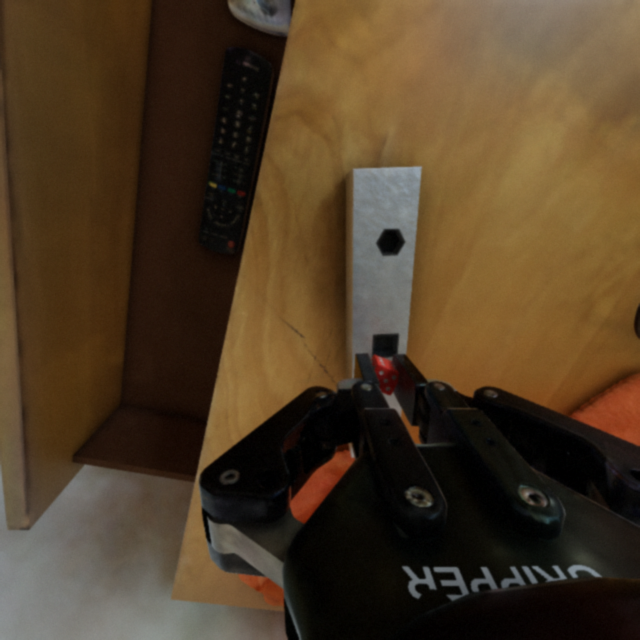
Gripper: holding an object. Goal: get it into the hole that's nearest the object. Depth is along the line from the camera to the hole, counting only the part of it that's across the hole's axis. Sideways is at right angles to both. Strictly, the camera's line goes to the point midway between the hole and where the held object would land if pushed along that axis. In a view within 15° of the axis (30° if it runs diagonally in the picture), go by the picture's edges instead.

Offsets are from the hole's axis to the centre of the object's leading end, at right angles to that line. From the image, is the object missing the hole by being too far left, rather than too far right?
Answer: Yes
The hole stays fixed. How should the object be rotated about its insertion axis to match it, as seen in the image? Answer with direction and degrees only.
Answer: counterclockwise 25 degrees
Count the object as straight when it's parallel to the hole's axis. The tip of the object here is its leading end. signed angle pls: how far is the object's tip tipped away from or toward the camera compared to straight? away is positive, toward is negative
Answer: +5°
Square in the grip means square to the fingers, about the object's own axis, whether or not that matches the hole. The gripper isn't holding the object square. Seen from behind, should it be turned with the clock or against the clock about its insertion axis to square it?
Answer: It should be turned against the clock.
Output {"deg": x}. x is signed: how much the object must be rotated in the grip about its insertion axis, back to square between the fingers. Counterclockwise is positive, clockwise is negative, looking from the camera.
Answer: {"deg": 22}
